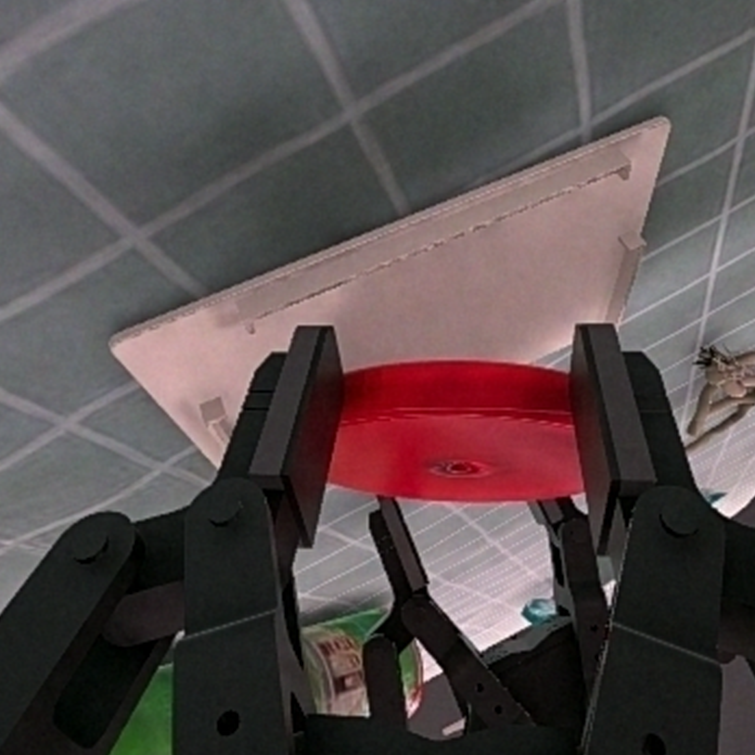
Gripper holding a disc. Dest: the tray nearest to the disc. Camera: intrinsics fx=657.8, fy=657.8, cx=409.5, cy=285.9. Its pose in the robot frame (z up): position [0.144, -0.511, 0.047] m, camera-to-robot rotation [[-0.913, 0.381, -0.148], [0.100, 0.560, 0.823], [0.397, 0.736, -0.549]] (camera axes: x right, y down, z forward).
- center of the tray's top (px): (425, 335)
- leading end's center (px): (460, 424)
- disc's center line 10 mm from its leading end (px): (460, 460)
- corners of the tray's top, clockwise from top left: (92, 351), (680, 115), (615, 326), (241, 494)
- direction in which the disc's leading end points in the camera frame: [0.04, -0.87, 0.49]
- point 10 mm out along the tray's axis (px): (439, 363)
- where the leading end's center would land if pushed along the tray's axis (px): (422, 350)
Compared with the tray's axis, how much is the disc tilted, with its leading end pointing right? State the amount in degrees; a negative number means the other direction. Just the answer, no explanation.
27
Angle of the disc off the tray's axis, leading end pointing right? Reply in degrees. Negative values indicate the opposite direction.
27
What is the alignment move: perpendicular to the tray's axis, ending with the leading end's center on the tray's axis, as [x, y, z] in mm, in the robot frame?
[-1.7, -7.6, 0.0]
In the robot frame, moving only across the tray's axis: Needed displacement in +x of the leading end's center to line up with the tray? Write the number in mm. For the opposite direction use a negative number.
-2
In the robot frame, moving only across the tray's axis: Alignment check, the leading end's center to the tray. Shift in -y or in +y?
-y
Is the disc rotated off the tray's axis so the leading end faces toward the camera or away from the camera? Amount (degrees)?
toward, 1 degree
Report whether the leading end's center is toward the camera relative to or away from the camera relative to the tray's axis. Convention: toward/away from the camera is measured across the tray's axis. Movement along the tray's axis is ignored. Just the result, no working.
away
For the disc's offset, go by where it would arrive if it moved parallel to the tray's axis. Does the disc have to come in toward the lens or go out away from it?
in
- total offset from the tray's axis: 8 mm
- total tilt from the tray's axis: 27 degrees
